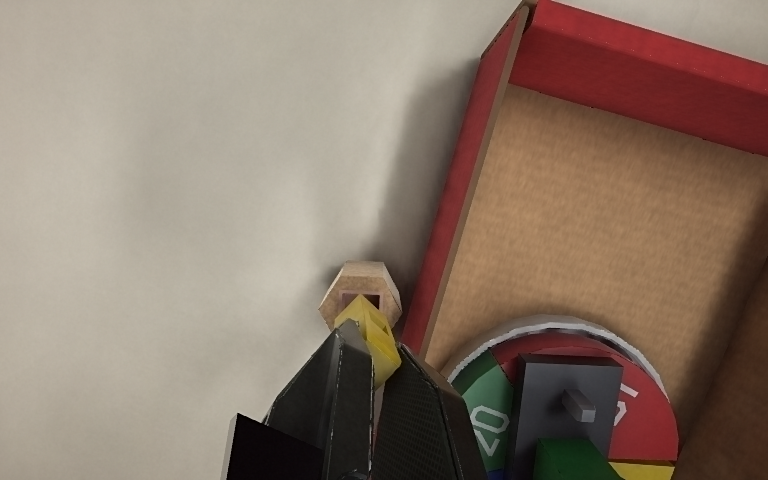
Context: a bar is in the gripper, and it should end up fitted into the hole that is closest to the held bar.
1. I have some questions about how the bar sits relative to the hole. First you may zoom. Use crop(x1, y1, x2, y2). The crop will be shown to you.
crop(310, 270, 410, 370)
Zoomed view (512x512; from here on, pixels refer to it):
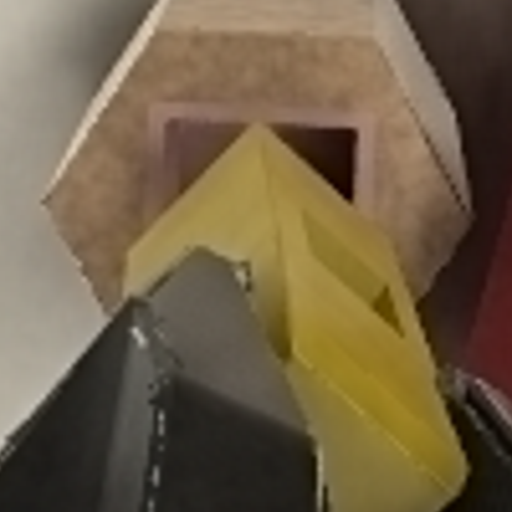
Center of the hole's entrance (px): (258, 215)
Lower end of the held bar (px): (259, 247)
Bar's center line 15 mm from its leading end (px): (270, 327)
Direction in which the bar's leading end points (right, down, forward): [-0.12, -0.12, 0.99]
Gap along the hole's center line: 6.0 mm
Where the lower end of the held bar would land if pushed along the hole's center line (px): (263, 217)
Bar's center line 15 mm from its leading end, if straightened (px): (246, 335)

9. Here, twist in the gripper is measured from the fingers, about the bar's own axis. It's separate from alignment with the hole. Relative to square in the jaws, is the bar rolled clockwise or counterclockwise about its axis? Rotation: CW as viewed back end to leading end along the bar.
Clockwise

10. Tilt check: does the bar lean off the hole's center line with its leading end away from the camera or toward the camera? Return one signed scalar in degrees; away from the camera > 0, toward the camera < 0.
3

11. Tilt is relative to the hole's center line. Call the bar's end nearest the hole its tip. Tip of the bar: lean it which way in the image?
Right

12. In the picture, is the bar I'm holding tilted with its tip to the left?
Yes
